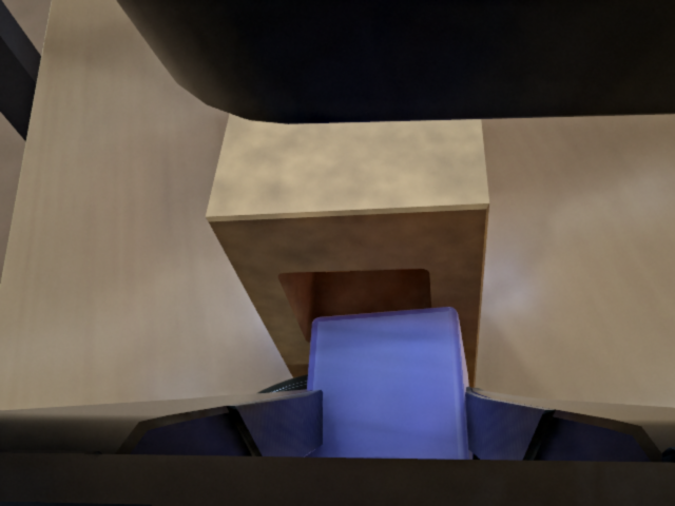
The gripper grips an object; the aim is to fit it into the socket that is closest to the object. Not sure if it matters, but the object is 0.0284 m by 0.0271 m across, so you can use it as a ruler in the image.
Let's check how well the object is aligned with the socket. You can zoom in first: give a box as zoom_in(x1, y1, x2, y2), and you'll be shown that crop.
zoom_in(150, 86, 570, 506)
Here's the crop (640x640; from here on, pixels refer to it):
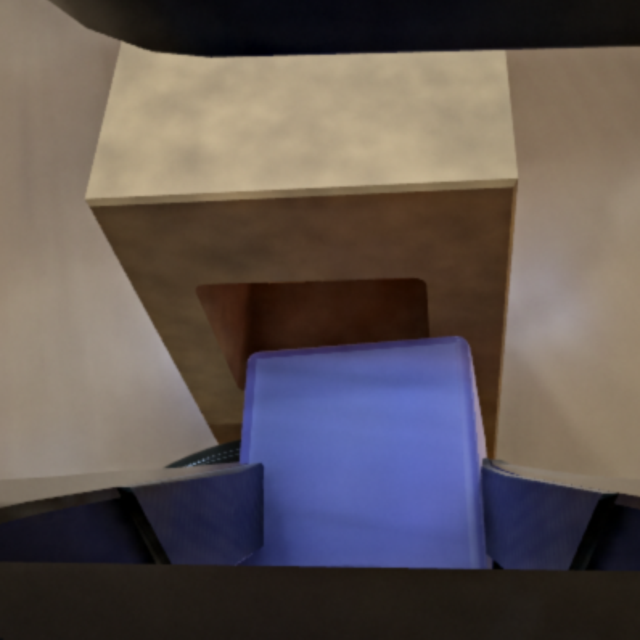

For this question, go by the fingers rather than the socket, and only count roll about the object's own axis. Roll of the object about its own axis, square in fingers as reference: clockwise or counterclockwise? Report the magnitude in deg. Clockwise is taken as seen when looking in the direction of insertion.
9° counterclockwise

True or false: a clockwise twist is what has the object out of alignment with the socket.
False

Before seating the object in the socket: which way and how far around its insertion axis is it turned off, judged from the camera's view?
counterclockwise 5°

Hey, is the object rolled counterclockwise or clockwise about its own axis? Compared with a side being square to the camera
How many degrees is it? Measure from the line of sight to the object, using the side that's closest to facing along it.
9° counterclockwise

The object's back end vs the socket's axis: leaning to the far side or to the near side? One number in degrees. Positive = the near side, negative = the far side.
1

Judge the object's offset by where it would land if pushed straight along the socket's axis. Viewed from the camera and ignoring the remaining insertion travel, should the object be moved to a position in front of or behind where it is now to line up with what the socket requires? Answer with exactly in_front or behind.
in_front

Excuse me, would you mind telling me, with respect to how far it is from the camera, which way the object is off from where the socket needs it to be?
Too far from the camera

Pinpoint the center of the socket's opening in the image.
(322, 341)

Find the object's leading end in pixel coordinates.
(373, 393)

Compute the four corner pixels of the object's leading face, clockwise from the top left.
(245, 348), (468, 330), (484, 432), (297, 443)

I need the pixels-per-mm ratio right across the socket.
7.5

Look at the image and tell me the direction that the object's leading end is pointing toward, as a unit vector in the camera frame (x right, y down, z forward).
[0.05, -0.81, 0.58]

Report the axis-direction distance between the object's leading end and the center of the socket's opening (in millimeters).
5.7

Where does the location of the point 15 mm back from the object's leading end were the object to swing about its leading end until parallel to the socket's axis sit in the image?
(371, 504)

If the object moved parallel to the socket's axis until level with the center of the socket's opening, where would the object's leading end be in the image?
(373, 354)

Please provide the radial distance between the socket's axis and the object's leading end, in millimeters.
7.7
